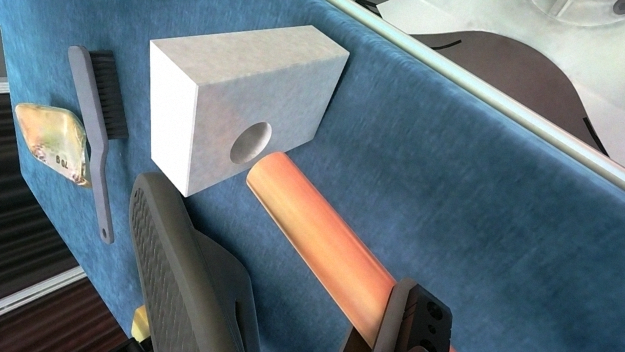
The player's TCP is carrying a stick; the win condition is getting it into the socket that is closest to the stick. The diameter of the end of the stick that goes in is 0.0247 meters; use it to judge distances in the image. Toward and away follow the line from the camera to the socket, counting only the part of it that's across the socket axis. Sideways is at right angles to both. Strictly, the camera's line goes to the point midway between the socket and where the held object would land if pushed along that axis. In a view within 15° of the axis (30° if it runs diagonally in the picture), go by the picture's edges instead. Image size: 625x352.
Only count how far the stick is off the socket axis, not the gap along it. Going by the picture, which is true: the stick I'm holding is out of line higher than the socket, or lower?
lower
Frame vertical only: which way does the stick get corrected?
Toward the top
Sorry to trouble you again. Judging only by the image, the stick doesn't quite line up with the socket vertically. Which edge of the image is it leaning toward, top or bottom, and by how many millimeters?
Bottom, 4 mm
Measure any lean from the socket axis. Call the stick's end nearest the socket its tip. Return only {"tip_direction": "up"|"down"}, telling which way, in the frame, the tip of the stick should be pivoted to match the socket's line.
{"tip_direction": "down"}
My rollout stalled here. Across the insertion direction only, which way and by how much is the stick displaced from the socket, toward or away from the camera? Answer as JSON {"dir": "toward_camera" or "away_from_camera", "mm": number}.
{"dir": "away_from_camera", "mm": 9}
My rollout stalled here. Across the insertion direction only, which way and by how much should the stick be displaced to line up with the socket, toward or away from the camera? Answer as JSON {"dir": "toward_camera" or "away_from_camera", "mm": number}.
{"dir": "toward_camera", "mm": 9}
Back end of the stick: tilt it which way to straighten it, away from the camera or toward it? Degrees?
Away from the camera, 2°
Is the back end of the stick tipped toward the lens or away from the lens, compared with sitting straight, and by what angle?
Toward the lens, 2°
